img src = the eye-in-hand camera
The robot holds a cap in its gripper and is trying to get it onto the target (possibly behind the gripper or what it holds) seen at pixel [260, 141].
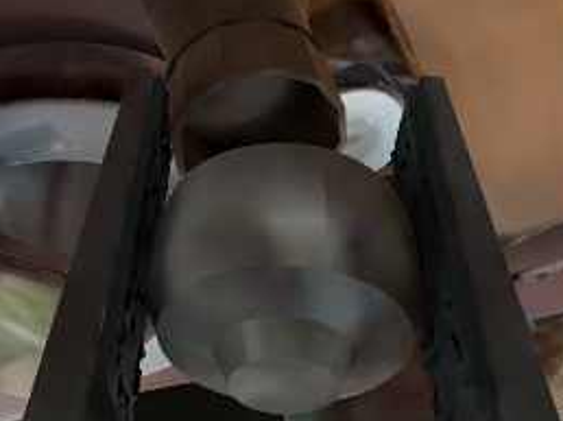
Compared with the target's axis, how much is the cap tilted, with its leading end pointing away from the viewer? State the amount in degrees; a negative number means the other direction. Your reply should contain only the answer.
-1

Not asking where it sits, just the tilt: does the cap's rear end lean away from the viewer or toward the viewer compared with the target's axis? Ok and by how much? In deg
Away, 1 deg

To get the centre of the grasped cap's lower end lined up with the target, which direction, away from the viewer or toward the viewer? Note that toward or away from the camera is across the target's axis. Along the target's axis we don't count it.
Away

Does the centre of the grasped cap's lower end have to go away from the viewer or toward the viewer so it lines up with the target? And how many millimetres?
Away, 2.9 mm

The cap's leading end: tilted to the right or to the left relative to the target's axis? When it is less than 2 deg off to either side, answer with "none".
Right

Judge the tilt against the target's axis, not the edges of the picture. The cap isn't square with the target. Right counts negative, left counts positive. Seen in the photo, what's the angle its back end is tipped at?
11°

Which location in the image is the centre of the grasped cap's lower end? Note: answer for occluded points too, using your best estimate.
(283, 226)

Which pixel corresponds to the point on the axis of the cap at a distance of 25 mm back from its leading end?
(284, 378)

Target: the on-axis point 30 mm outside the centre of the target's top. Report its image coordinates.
(291, 266)

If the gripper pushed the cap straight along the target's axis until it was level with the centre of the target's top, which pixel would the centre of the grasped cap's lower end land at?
(260, 130)

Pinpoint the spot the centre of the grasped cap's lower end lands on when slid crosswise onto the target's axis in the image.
(284, 237)
